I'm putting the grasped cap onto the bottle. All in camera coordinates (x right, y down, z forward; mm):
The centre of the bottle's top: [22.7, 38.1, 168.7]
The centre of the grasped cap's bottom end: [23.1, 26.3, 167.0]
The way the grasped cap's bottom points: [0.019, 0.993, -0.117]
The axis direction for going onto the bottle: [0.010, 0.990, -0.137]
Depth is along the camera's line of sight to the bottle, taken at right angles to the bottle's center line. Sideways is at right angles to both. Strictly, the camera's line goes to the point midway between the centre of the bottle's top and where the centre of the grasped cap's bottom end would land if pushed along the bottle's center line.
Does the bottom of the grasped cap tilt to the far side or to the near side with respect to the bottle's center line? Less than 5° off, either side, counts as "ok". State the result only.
ok

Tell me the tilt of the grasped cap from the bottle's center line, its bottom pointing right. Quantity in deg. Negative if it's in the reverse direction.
0

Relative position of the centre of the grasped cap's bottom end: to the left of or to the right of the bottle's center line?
right

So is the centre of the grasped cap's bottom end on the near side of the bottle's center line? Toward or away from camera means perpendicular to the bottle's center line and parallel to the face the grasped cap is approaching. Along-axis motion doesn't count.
yes
